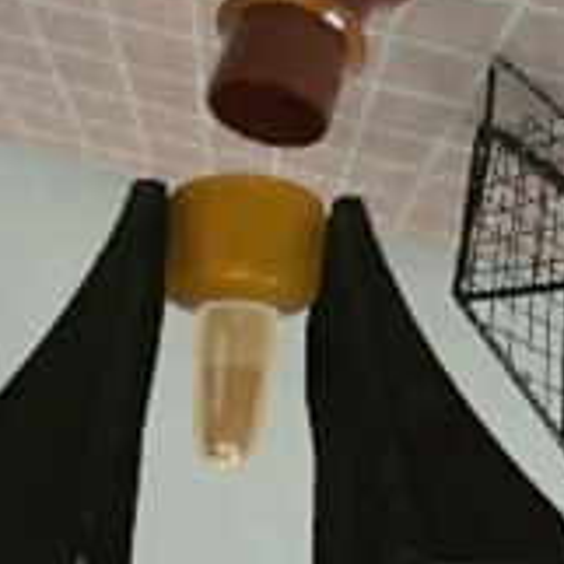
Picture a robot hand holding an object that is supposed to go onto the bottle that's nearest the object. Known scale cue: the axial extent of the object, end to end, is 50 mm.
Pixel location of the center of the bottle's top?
(266, 115)
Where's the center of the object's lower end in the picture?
(247, 207)
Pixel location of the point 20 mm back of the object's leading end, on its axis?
(241, 302)
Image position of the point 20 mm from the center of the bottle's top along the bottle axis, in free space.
(238, 208)
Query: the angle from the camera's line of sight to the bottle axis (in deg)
59
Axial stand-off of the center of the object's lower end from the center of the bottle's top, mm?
12.7 mm
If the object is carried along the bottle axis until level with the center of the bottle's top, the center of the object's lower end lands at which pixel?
(263, 154)
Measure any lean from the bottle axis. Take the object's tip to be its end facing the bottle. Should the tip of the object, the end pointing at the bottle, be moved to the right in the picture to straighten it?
Yes
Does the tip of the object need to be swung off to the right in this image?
Yes.
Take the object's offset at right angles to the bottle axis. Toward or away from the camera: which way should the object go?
Toward the camera
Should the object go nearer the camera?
Yes
